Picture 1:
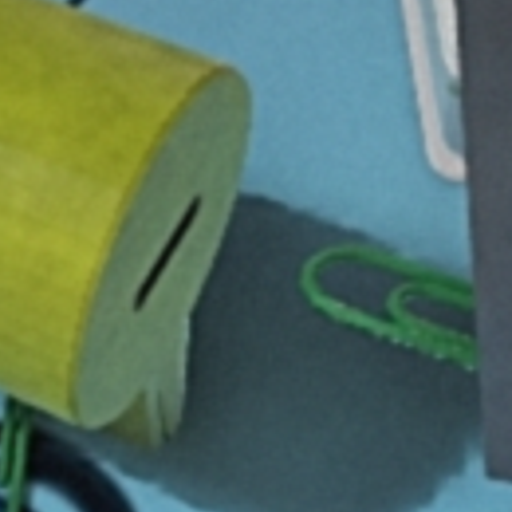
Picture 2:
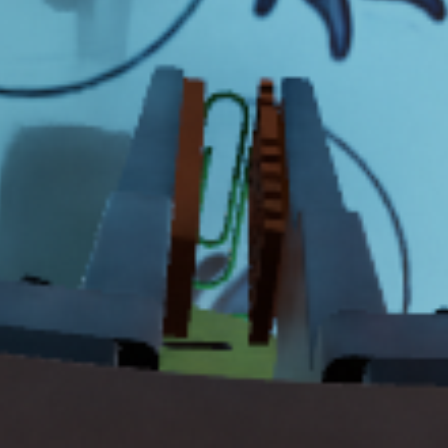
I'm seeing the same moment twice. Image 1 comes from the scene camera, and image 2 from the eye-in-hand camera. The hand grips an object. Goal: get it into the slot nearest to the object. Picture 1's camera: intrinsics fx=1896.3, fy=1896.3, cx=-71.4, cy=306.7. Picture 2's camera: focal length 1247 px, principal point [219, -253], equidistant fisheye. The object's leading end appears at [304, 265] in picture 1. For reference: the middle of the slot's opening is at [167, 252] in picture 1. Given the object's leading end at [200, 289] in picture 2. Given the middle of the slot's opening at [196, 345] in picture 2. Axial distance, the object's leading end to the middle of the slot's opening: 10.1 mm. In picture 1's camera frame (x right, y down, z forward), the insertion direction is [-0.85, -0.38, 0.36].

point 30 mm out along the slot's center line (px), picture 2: [231, 151]
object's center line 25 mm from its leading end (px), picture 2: [229, 122]
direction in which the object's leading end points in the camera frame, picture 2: [-0.16, 0.99, -0.01]
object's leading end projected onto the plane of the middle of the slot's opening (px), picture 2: [189, 352]
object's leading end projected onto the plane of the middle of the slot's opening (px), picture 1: [178, 214]
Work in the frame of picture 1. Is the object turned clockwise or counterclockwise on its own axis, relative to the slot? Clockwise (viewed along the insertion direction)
clockwise
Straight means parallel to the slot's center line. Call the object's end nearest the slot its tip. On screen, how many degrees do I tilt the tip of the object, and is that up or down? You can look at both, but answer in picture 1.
2.3°, up
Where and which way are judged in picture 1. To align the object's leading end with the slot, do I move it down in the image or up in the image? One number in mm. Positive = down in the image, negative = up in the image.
2.9
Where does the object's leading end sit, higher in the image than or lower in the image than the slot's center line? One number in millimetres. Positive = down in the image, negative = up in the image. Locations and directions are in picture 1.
-2.9
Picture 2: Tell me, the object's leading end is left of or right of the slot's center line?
left
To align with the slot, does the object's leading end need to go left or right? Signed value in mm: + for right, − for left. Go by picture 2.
0.8
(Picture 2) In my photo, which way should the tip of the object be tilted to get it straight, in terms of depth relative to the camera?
Toward the camera
